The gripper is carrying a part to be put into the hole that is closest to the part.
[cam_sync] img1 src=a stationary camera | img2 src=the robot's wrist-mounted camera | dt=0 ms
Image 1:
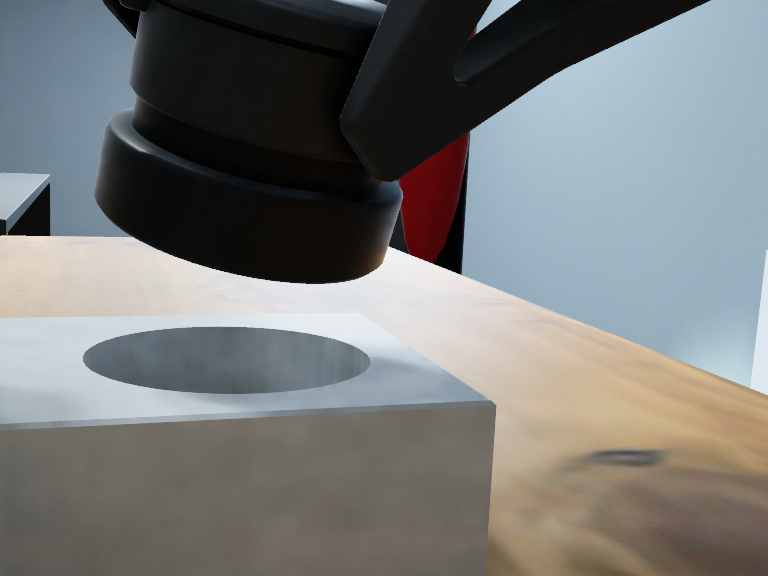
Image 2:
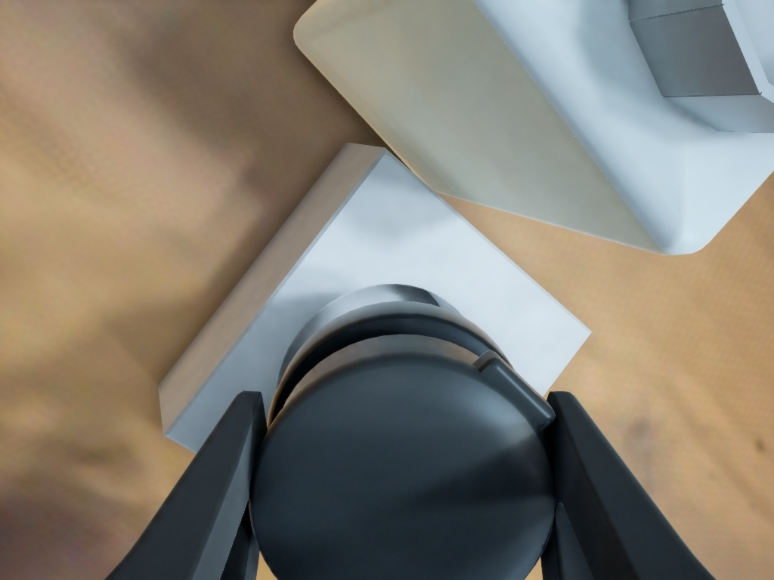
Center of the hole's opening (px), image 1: (229, 355)
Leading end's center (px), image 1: (242, 225)
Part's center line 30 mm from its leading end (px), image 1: (286, 27)
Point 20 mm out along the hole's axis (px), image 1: (232, 231)
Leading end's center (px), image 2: (399, 417)
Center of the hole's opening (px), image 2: (384, 387)
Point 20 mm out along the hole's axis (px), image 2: (419, 424)
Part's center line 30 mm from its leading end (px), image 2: (412, 495)
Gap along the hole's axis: 21.5 mm
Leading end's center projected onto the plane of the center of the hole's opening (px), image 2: (363, 376)
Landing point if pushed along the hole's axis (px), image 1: (239, 362)

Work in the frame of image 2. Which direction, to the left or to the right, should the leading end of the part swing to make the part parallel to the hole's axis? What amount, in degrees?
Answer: Left, 16 degrees

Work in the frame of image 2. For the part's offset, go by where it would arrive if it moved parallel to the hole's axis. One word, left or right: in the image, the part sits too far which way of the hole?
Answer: left

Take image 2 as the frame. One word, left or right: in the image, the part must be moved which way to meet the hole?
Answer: right

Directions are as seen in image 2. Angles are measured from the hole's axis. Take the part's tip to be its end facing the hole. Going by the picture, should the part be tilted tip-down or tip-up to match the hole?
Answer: tip-up

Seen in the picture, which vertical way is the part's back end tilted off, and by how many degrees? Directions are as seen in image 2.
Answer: Up, 3°

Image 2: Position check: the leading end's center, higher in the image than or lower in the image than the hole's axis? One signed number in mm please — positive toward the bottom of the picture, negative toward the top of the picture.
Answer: -2.9
